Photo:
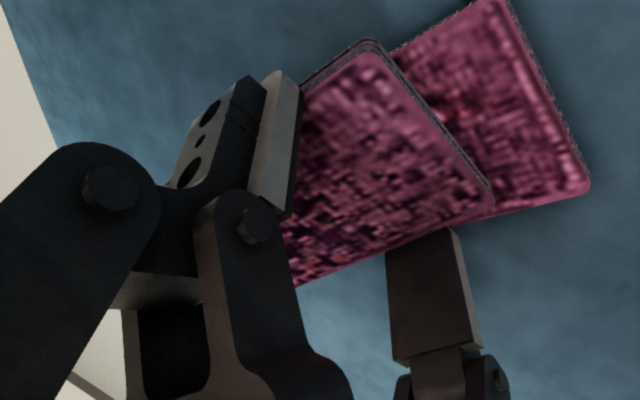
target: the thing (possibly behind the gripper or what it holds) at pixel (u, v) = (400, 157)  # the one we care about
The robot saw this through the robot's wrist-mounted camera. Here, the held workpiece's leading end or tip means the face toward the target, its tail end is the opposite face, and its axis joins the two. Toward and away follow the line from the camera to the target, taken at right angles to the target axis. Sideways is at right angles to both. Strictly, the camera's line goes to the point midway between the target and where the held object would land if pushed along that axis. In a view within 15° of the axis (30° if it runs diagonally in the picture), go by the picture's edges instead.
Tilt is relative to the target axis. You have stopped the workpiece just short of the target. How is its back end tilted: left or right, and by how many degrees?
Right, 27°
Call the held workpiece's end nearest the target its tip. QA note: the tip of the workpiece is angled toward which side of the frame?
Left
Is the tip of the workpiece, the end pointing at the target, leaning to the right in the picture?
No
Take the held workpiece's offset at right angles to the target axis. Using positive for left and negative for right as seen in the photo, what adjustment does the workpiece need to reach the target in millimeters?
-16 mm
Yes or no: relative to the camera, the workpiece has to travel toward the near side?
Yes
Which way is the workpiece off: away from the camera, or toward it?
away
